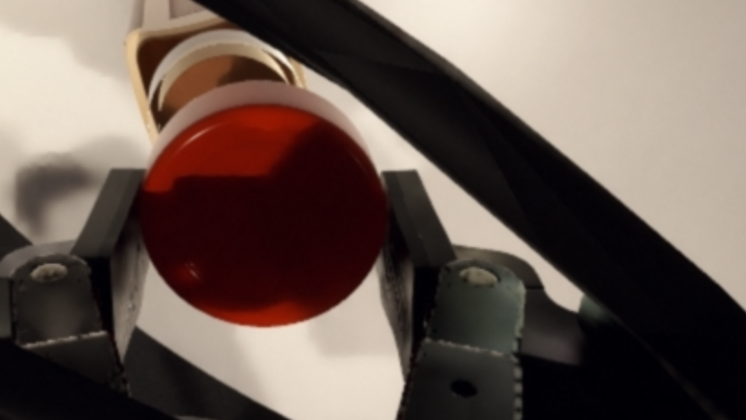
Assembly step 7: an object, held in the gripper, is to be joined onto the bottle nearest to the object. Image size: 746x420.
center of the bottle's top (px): (230, 124)
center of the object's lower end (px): (260, 190)
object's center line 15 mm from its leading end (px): (262, 225)
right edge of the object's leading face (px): (374, 167)
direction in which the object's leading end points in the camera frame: [0.01, -0.37, 0.93]
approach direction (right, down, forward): [-0.06, -0.36, 0.93]
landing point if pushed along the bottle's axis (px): (244, 129)
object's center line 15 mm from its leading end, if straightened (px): (268, 223)
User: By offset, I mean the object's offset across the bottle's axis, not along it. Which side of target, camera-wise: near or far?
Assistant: Far.
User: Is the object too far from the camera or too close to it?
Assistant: Too far from the camera, by 2 mm.
